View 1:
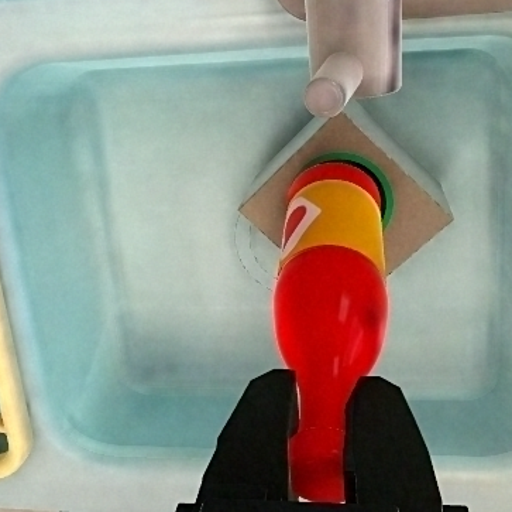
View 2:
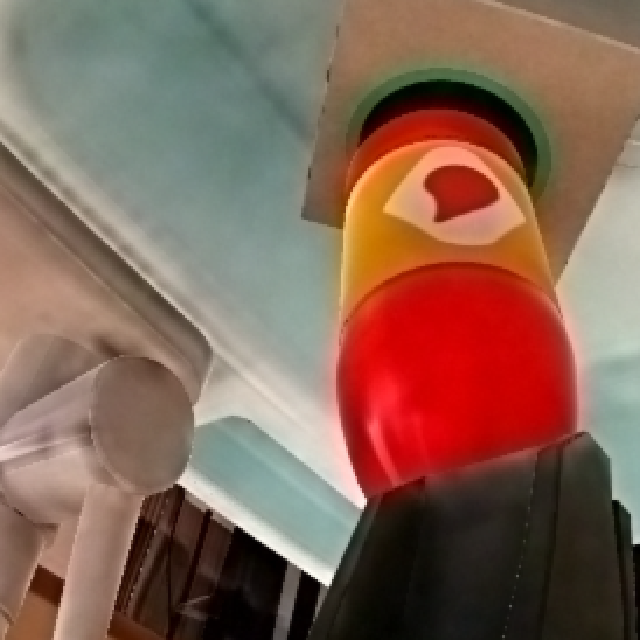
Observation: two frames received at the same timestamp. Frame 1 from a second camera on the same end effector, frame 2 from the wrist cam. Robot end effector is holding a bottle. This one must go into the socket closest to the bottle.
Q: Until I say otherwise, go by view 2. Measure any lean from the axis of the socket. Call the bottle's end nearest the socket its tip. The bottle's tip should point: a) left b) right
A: b
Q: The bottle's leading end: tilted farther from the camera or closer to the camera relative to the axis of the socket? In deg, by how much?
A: farther, 10°
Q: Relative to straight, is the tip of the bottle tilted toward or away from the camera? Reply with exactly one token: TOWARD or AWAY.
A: AWAY
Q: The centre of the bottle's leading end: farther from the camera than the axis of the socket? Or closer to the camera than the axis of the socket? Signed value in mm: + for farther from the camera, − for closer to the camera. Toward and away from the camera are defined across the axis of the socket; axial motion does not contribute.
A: 3.5
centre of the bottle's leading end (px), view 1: x=333, y=199
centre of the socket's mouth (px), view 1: x=340, y=203
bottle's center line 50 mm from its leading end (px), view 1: x=330, y=294
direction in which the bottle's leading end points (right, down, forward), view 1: [0.10, -0.52, 0.85]
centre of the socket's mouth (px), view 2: x=447, y=157
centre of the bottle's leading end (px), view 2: x=435, y=186
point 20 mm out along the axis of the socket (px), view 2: x=430, y=225
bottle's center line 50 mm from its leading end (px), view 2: x=454, y=362
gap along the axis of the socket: 4.8 mm
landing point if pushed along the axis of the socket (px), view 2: x=439, y=171
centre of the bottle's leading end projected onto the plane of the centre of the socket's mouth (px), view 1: x=334, y=195
